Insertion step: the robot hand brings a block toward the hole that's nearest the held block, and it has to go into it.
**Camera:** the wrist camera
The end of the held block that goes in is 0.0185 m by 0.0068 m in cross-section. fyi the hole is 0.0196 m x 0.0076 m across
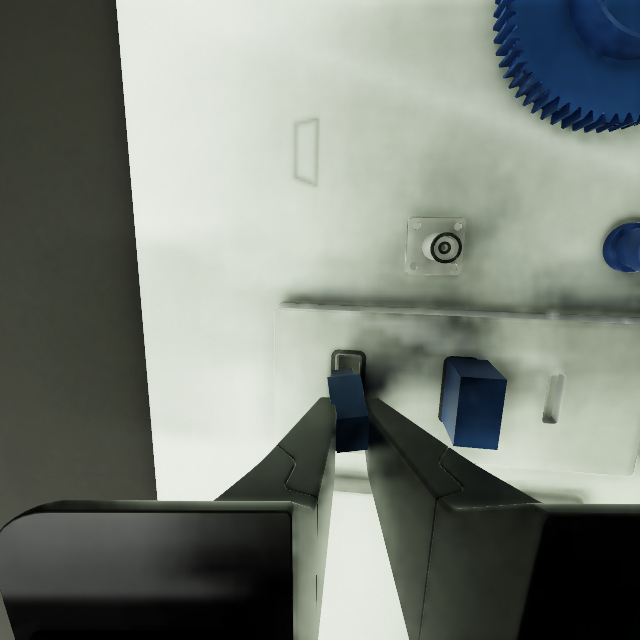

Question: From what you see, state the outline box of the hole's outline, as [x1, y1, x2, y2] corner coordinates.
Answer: [334, 354, 360, 412]

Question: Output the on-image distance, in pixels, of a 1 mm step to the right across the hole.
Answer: 3.1

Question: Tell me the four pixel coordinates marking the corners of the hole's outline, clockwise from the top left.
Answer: (336, 354), (360, 356), (357, 412), (334, 410)

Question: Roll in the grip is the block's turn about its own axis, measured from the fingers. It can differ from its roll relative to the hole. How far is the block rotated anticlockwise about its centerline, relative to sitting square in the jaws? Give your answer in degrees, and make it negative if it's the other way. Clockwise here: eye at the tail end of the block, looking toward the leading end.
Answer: 7

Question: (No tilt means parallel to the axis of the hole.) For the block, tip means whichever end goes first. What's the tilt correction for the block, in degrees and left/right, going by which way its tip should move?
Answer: 7° right

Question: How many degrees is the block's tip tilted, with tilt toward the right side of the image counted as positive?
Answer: -7°

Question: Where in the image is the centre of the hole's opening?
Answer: (347, 383)

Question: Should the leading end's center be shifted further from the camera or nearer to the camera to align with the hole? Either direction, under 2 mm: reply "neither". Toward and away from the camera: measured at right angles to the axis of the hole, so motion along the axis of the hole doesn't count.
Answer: Nearer

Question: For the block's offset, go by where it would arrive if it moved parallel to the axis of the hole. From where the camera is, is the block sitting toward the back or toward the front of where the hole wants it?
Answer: back

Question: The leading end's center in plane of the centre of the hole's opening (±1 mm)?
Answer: Yes

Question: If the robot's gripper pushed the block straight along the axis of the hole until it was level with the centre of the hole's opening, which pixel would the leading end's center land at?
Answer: (344, 394)

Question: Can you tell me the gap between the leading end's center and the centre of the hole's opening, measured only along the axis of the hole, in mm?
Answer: 1.0

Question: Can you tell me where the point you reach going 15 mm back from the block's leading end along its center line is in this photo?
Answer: (348, 416)

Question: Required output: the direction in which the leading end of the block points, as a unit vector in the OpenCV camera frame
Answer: [-0.01, -0.20, 0.98]

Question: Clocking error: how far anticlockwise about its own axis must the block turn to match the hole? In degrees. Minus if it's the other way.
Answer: -8

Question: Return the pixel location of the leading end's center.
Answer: (344, 395)

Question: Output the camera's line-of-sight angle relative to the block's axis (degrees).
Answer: 23

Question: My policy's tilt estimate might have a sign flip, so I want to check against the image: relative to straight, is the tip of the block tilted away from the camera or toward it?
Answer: The tip is tilted away from the camera.

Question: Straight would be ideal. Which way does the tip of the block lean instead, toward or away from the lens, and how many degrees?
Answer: Away from the lens, 2°

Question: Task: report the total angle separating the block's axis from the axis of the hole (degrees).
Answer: 7
